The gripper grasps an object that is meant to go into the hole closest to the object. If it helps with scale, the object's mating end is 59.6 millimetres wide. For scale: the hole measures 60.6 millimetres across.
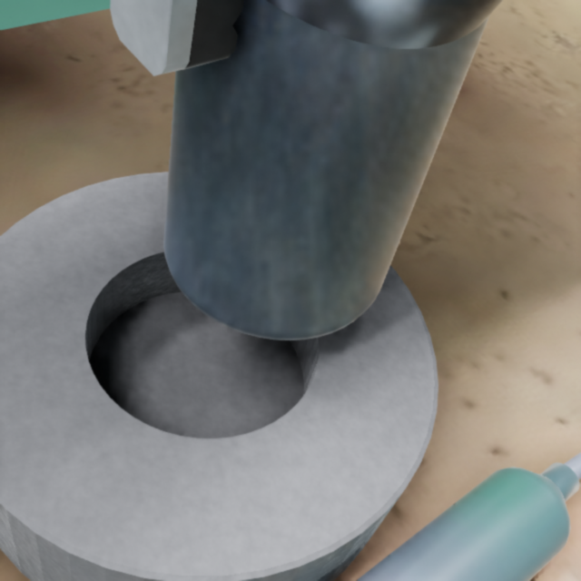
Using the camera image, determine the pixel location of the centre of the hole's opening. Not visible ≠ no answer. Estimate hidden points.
(205, 334)

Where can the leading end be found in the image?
(273, 258)

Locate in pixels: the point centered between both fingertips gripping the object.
(325, 17)

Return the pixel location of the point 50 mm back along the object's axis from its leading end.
(309, 102)

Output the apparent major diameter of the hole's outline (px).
234 px

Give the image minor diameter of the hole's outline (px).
188 px

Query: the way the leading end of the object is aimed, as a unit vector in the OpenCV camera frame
[-0.18, 0.66, 0.73]

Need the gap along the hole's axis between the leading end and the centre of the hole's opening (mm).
10.2 mm

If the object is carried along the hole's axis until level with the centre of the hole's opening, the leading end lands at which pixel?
(267, 282)

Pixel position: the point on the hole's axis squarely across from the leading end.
(209, 310)

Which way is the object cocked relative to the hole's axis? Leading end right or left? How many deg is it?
Right, 1 degree

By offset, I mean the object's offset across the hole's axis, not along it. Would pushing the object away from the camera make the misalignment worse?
Yes

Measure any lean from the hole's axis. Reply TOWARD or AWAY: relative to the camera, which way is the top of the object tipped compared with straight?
AWAY

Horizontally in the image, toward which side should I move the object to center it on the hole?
The left.
